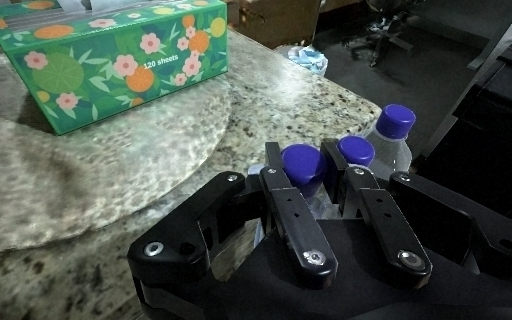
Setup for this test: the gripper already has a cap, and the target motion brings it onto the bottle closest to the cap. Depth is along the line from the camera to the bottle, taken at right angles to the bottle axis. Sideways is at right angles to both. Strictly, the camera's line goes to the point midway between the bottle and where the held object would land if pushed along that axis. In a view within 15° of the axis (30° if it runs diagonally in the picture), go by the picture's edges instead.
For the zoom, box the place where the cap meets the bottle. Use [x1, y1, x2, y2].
[230, 110, 360, 240]
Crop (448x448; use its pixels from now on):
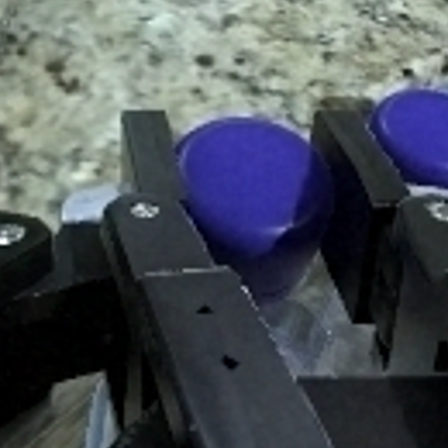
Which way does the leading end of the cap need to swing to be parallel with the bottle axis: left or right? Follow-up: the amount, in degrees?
right, 1°
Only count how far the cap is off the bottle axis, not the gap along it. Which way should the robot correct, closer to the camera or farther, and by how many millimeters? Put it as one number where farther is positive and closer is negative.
-9.2 mm
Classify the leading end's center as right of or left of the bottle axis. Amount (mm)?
left, 12.6 mm
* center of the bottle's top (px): (275, 339)
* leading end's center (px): (232, 241)
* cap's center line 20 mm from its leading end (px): (252, 172)
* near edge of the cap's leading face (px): (210, 304)
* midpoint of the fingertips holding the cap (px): (232, 164)
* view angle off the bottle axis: 36°
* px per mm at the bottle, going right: 5.6
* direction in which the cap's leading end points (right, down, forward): [-0.05, 0.64, 0.77]
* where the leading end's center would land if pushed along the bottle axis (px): (222, 280)
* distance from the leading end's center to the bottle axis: 15.6 mm
